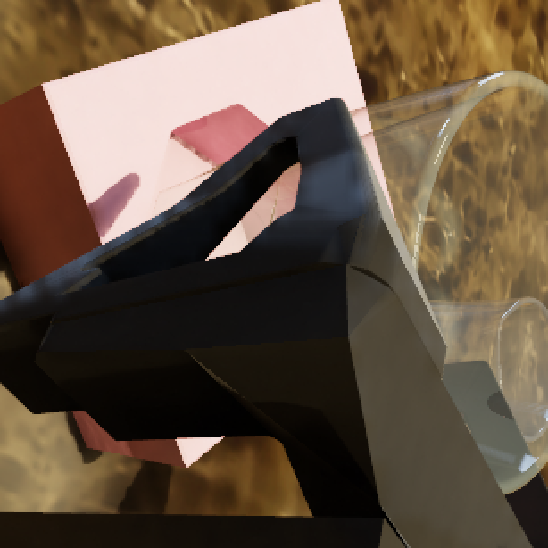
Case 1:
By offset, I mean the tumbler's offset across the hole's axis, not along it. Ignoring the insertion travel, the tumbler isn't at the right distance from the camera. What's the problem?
It's too close to the camera.

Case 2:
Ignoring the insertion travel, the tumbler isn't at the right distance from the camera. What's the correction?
Move it farther from the camera.

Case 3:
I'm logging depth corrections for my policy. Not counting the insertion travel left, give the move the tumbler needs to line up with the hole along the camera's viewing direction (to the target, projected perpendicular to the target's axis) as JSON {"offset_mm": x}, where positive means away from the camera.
{"offset_mm": 16.0}

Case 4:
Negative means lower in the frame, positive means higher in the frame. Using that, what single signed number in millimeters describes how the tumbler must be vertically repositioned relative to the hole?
+12.1 mm

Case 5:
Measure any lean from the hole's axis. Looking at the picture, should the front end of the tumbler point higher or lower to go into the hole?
lower
